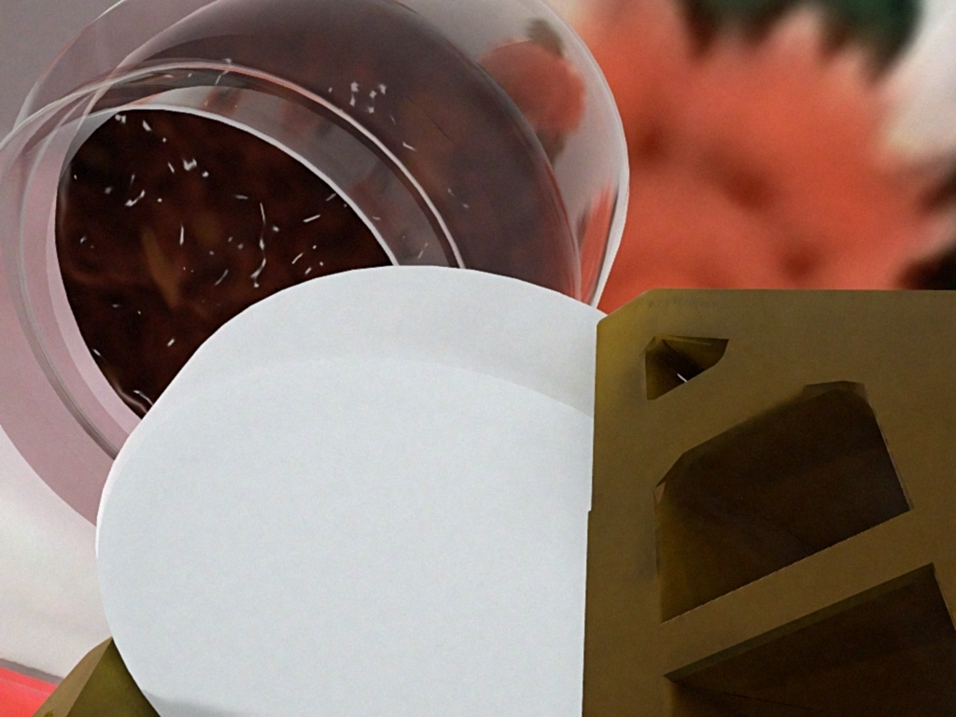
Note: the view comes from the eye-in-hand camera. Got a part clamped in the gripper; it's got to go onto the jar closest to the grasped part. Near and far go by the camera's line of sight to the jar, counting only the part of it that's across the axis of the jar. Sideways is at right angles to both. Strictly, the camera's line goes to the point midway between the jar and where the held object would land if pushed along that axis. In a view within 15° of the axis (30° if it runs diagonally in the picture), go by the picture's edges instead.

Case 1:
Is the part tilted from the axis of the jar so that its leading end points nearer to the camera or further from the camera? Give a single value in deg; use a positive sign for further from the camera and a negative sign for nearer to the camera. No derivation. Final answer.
-2

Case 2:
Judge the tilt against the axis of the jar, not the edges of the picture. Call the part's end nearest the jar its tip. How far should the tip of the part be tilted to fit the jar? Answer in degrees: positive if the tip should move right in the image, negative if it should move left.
+6°

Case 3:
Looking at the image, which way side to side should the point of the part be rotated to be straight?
Right

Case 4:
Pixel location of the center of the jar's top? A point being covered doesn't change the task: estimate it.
x=187, y=363

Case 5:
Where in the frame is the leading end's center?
x=450, y=557

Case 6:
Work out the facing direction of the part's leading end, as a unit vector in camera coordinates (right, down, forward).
[0.19, -0.50, 0.85]

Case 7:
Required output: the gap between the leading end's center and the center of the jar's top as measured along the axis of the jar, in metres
0.0054 m

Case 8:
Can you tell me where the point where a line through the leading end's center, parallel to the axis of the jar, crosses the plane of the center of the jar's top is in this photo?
x=467, y=524

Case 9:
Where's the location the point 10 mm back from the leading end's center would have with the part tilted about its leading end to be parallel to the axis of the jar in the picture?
x=415, y=631
